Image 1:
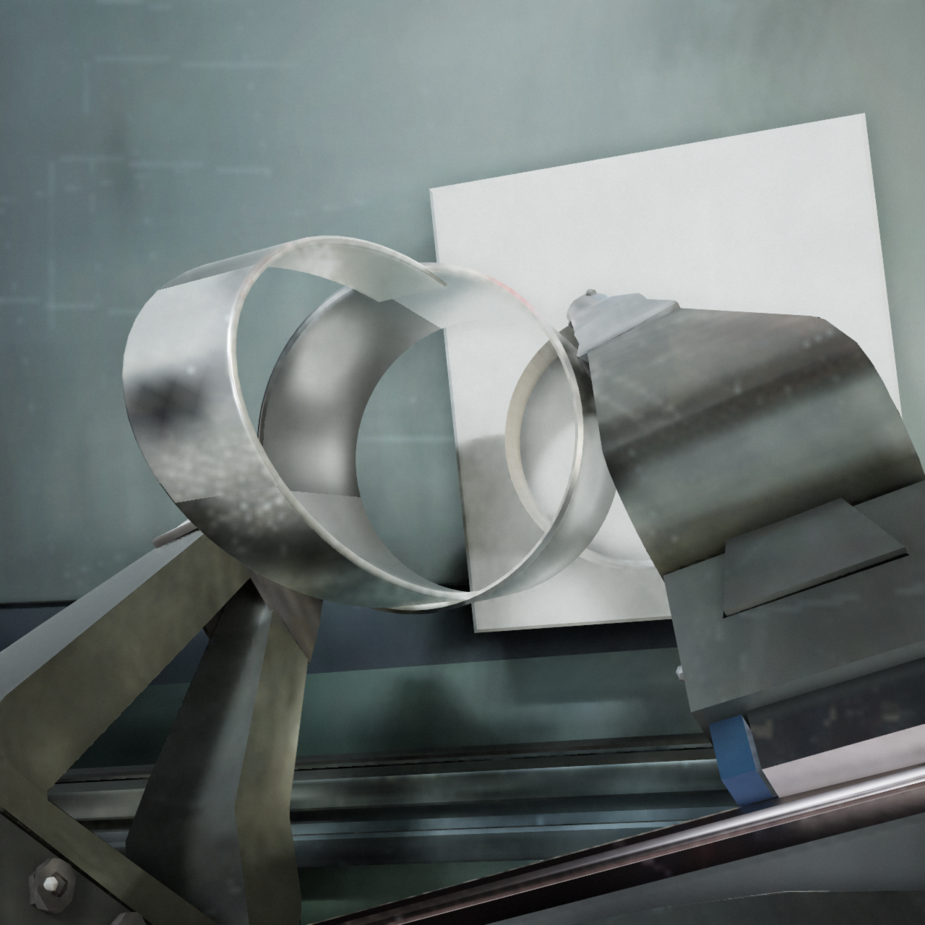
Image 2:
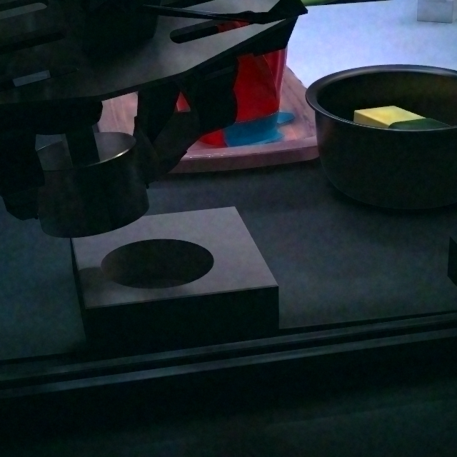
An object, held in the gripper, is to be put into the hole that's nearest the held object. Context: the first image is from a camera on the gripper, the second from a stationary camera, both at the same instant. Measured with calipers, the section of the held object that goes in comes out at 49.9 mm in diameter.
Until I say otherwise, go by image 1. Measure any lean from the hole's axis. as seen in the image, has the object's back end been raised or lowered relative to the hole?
it's been raised.

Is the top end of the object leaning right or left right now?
Left

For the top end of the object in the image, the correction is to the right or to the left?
right

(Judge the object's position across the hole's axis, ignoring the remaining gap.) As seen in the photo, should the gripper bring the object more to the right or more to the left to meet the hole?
It should bring it more to the right.

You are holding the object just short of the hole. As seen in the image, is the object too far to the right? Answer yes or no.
No

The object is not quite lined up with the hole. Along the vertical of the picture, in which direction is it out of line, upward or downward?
Downward
